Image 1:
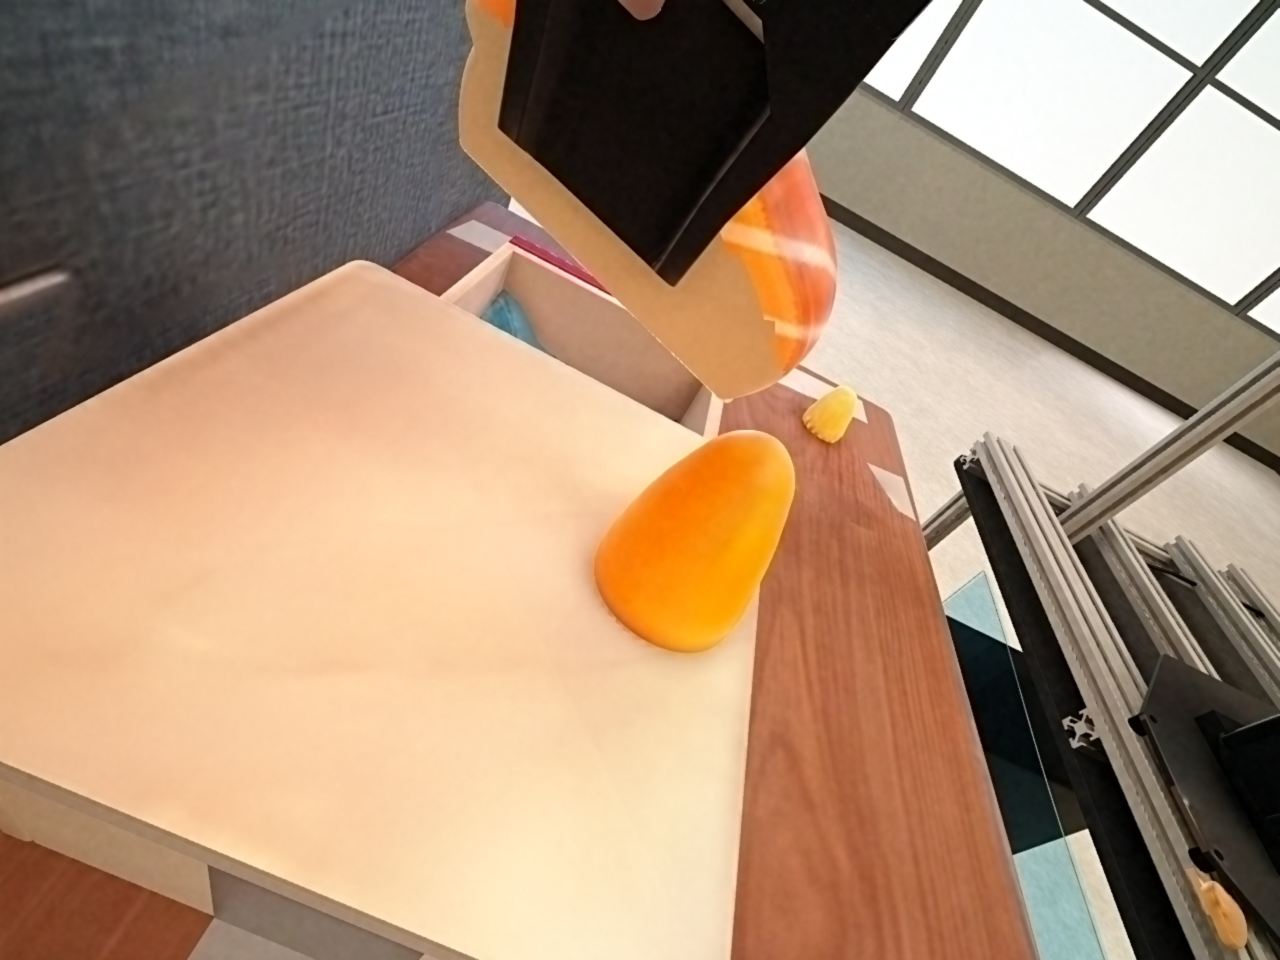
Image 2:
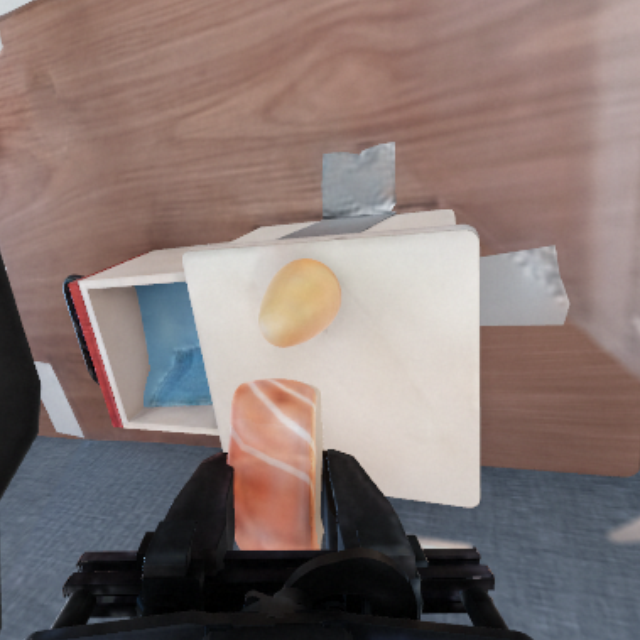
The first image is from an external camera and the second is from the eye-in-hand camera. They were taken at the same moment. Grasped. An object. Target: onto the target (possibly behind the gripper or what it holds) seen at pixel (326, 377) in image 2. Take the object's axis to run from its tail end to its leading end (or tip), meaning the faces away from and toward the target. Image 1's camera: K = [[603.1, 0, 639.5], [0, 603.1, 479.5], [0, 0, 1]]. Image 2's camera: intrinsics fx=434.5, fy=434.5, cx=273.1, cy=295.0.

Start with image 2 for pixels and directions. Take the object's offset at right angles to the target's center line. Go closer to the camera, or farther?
Farther.
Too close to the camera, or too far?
Too close.
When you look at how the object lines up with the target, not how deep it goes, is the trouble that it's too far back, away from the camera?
No
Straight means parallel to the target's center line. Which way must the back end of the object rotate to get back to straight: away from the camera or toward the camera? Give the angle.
Away from the camera, 19°
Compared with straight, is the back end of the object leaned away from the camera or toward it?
Toward the camera
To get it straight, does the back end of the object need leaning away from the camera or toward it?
Away from the camera
